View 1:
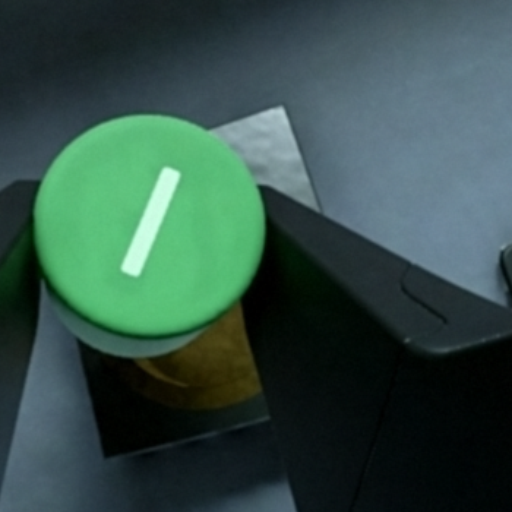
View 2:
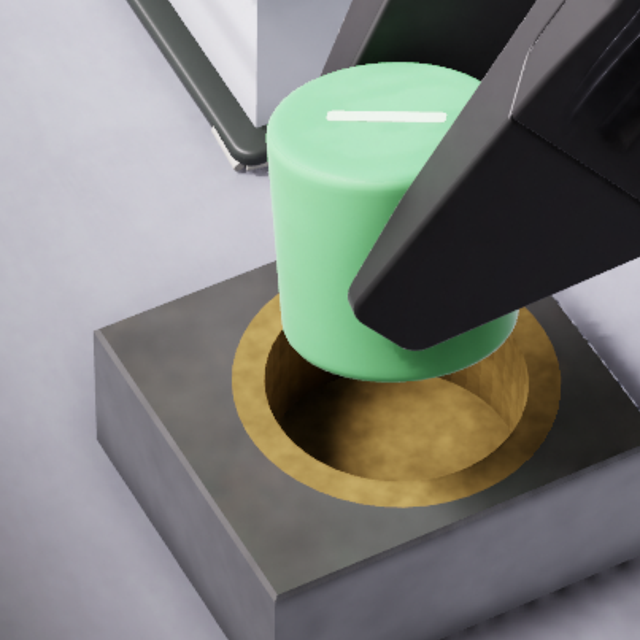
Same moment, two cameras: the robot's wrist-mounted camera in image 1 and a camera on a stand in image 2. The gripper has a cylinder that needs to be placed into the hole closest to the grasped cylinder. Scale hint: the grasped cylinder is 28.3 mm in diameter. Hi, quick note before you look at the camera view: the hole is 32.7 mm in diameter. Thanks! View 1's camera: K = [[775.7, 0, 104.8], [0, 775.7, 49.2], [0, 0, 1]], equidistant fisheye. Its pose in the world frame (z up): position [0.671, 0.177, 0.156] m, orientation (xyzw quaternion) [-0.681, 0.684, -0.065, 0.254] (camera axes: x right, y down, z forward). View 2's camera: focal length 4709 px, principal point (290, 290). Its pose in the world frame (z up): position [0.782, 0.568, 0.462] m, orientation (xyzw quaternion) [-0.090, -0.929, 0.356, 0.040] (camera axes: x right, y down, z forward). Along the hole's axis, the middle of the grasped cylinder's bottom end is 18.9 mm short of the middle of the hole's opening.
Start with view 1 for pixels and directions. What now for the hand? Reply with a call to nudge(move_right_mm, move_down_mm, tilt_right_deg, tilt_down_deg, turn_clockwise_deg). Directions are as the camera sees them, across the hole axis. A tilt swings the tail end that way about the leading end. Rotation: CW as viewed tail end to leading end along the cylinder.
nudge(6.9, 1.9, -16, 0, 0)
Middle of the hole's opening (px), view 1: (198, 294)
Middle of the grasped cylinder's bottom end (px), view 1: (136, 267)
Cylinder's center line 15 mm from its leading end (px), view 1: (143, 245)
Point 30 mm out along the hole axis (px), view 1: (167, 263)
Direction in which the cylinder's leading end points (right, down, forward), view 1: [-0.03, 0.46, 0.89]
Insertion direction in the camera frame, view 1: [0.26, 0.44, 0.86]
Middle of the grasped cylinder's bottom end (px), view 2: (400, 322)
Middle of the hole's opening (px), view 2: (396, 379)
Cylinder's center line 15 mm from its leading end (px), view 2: (393, 215)
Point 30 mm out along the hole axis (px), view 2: (403, 214)
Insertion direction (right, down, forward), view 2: [-0.01, 0.67, 0.74]
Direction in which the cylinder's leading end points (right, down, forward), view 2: [0.07, 0.84, 0.53]
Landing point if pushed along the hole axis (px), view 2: (396, 424)
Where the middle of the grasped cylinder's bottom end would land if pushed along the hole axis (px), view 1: (159, 285)
